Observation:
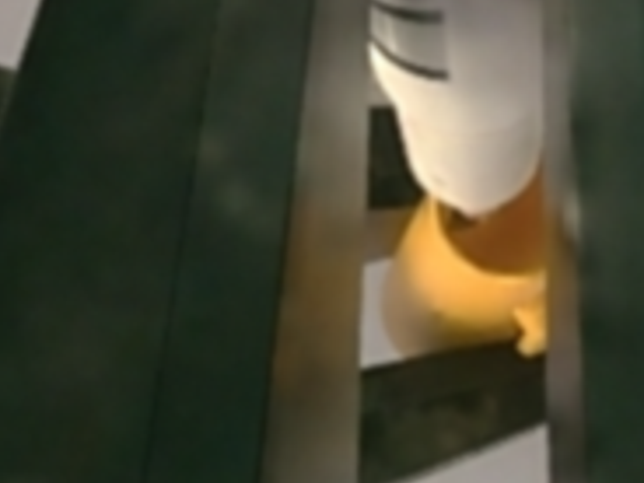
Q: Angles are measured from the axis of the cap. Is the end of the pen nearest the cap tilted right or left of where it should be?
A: right
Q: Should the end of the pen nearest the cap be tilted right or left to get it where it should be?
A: left
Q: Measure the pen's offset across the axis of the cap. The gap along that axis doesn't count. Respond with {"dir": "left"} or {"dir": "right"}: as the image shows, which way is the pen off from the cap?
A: {"dir": "left"}
